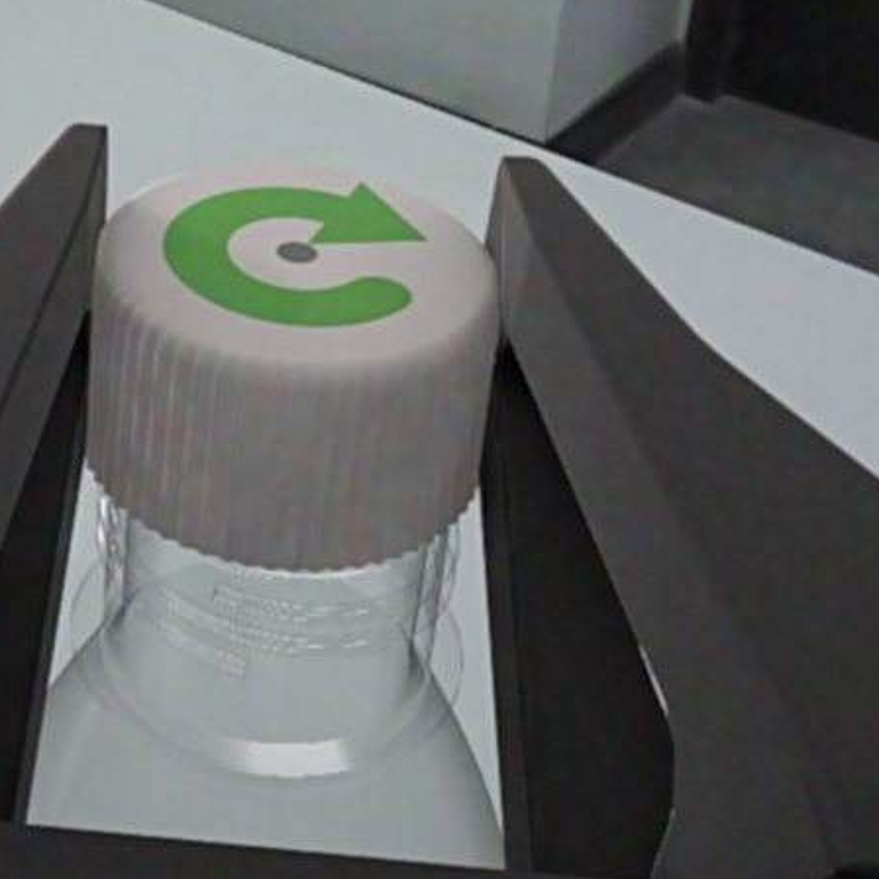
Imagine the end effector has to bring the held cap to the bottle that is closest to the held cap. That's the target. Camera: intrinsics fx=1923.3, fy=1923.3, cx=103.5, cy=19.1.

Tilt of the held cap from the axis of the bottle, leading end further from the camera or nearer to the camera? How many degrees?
0°

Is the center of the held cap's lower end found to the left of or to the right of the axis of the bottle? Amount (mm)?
left, 0.5 mm

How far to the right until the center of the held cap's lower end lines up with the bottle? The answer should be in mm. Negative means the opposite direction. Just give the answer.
0.5

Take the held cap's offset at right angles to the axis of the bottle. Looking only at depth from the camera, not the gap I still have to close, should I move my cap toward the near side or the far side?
Toward the far side.

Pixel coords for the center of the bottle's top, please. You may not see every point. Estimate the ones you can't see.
(281, 467)

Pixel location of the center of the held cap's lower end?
(278, 438)

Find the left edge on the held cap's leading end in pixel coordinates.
(80, 414)

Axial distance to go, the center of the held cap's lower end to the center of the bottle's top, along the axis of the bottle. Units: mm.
3.8 mm

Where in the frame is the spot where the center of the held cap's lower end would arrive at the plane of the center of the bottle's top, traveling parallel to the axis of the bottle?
(274, 478)

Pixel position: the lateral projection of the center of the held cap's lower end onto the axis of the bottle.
(285, 428)

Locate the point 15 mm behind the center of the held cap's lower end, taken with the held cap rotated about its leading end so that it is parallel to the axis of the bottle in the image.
(294, 274)
